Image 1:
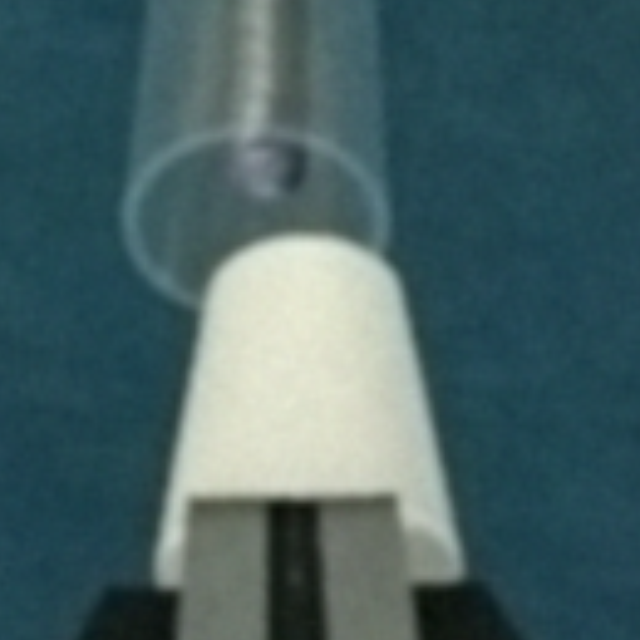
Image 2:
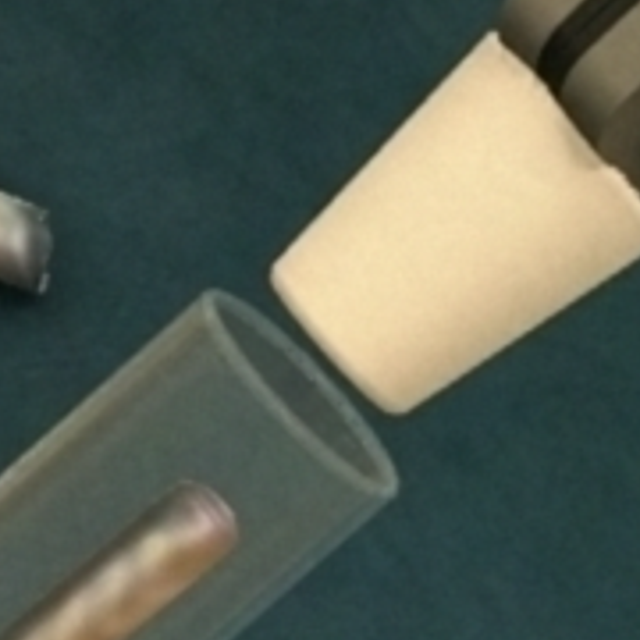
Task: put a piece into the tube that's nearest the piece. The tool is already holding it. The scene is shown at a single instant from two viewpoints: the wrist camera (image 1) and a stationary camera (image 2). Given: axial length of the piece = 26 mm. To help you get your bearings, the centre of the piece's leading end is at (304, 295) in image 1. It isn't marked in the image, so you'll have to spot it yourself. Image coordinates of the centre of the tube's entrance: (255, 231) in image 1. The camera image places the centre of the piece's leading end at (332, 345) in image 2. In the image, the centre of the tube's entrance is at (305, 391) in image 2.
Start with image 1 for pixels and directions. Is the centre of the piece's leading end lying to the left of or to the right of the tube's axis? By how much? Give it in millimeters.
3.8 mm right
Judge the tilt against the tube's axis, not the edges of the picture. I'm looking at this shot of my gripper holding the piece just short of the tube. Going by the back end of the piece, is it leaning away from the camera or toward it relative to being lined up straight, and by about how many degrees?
Away from the camera, 4°
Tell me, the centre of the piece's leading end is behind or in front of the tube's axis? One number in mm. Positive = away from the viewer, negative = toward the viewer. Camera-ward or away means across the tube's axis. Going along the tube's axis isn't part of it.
4.2
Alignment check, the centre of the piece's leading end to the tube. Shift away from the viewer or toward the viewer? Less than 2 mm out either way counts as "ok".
Toward
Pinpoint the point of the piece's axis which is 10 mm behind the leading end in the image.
(305, 396)
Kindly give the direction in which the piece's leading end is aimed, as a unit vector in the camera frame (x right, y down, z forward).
[0.01, -0.72, 0.69]
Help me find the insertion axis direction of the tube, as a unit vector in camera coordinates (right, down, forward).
[0.02, -0.67, 0.74]
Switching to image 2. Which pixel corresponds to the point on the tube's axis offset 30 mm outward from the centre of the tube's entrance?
(593, 130)
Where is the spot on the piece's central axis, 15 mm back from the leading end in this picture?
(477, 222)
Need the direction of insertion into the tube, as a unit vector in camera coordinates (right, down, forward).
[-0.75, 0.66, 0.07]
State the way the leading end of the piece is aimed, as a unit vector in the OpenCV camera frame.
[-0.76, 0.65, 0.00]
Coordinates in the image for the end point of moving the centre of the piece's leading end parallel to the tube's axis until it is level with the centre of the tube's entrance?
(305, 370)
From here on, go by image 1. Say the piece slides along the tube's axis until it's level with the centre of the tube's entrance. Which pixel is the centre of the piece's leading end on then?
(303, 269)
